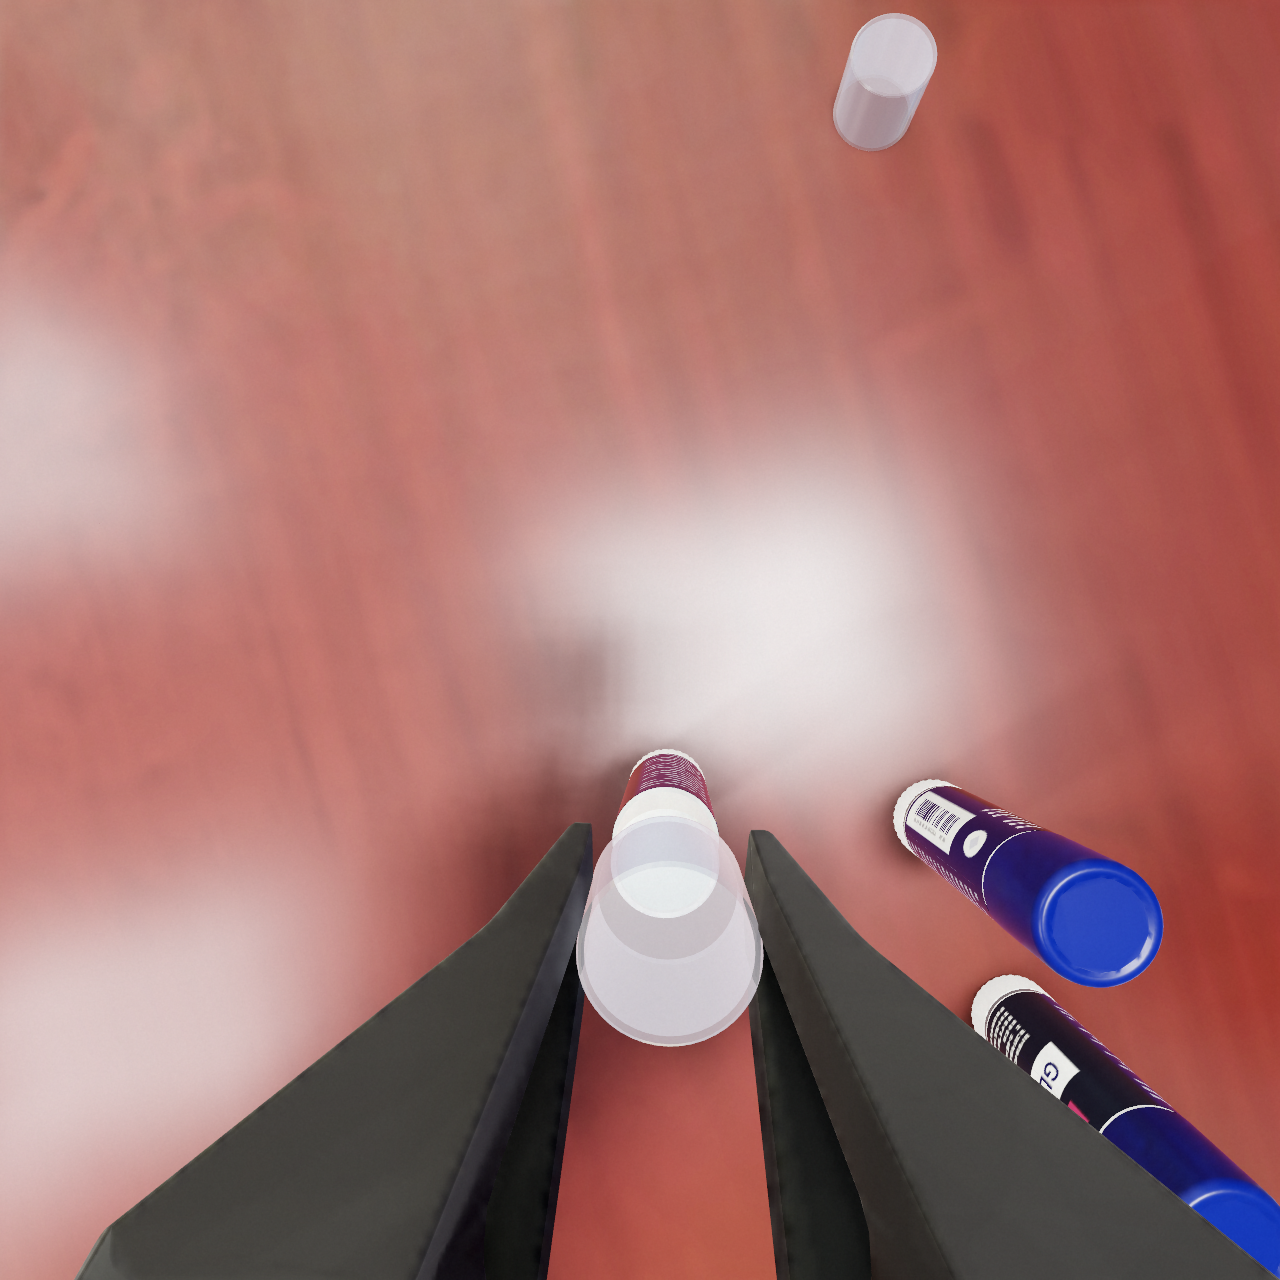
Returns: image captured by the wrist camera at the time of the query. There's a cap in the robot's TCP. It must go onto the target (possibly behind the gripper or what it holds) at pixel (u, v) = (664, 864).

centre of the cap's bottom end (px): [667, 890]
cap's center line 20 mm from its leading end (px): [669, 941]
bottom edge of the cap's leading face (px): [667, 965]
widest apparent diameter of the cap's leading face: 152 px
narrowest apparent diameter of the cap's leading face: 149 px
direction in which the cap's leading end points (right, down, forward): [0.02, -0.02, 1.00]
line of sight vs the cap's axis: 20°
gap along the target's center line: 30 mm
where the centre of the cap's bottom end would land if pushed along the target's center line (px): [668, 844]
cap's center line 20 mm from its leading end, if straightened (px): [666, 935]
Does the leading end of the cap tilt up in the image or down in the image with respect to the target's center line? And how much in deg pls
up, 2°
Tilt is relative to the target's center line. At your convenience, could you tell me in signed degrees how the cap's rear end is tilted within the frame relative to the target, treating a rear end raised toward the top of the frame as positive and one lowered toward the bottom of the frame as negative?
-2°
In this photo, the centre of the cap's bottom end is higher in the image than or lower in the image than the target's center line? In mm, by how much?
higher, 4 mm
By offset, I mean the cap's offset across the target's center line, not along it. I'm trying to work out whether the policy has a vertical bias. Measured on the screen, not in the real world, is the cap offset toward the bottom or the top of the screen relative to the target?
Top
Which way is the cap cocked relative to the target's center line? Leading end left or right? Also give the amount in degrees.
left, 1°
